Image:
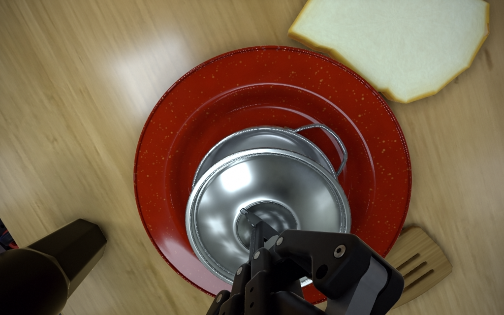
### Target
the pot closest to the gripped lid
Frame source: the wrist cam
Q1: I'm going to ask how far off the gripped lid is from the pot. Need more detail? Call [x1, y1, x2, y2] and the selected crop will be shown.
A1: [120, 25, 410, 315]
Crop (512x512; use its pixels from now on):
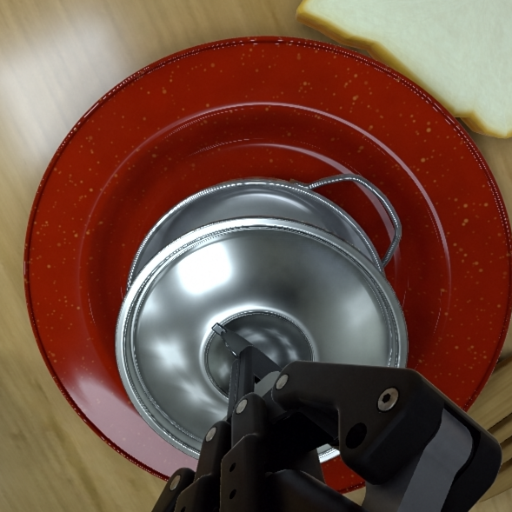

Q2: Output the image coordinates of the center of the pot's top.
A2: [255, 311]

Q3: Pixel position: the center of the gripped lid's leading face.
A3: [259, 349]

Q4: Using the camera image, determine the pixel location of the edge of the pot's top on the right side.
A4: [390, 316]

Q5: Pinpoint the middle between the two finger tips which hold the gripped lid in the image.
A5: [259, 366]

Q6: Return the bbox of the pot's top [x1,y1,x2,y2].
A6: [125, 180, 389, 429]

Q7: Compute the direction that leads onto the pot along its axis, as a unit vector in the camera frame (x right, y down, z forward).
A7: [0.06, -0.23, 0.97]

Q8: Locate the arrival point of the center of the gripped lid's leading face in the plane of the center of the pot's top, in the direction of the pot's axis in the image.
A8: [259, 333]

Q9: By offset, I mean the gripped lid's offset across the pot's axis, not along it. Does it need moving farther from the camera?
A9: No.

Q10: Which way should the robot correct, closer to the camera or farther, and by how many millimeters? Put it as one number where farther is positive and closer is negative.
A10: -10.5 mm

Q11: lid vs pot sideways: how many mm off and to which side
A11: 2.1 mm, right

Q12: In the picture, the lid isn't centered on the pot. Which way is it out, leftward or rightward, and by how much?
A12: Rightward, 2.1 mm

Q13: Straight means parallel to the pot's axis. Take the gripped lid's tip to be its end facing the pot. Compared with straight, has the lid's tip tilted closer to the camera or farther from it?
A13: Closer to the camera.

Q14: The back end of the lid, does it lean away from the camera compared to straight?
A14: Yes
